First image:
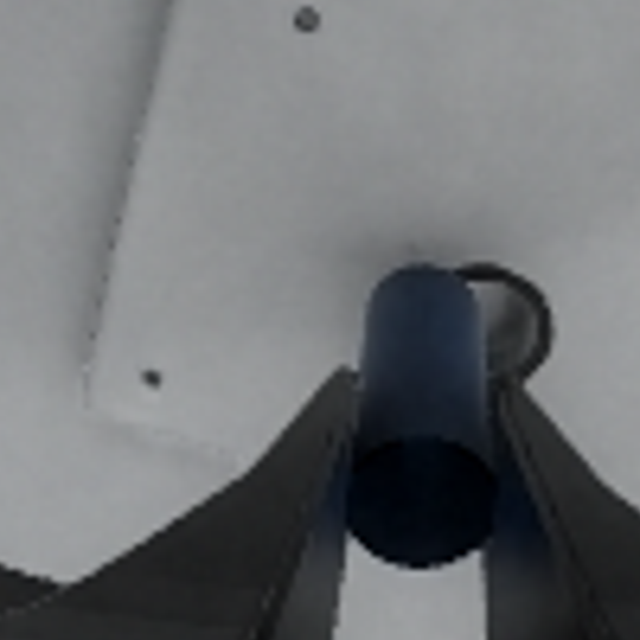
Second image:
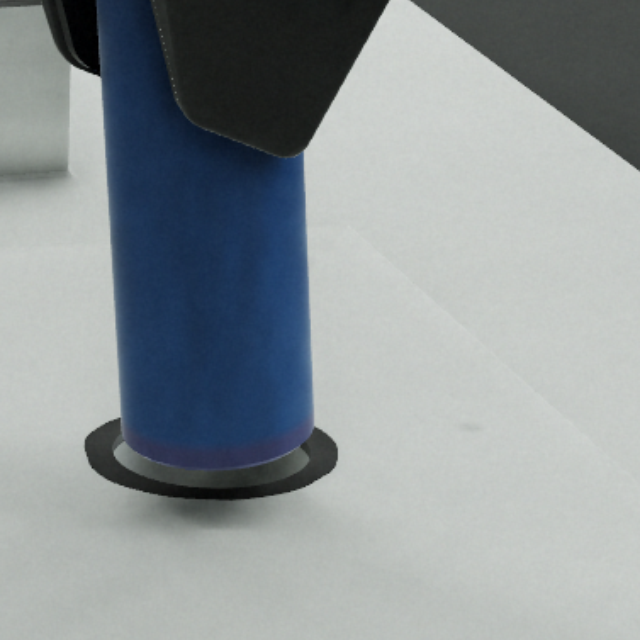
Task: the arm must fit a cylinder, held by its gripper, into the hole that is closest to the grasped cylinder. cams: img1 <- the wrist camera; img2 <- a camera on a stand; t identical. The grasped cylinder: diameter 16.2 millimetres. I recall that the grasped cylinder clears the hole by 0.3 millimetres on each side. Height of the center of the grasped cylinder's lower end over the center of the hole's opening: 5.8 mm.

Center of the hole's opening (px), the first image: [480, 333]
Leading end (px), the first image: [423, 317]
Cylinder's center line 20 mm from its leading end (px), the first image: [422, 379]
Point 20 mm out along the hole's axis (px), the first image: [486, 406]
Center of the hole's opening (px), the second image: [211, 450]
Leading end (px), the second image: [218, 432]
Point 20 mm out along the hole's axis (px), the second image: [218, 232]
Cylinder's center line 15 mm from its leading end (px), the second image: [210, 267]
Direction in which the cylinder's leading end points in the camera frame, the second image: [0.02, 0.92, 0.40]
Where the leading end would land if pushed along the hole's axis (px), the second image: [216, 496]
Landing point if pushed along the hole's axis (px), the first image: [423, 298]
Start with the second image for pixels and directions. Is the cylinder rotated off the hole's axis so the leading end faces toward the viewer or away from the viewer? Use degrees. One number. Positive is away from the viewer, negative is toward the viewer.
3
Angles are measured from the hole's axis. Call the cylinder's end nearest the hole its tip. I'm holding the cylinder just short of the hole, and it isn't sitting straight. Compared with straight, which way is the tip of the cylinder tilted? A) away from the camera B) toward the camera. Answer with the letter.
A
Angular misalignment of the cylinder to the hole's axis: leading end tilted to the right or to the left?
Right
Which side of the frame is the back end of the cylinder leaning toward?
Left
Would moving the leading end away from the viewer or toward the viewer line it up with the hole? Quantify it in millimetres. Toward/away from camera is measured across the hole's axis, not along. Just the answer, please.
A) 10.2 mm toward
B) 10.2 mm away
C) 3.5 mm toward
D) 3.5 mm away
B
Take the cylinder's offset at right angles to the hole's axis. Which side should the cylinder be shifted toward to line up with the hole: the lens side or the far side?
the far side
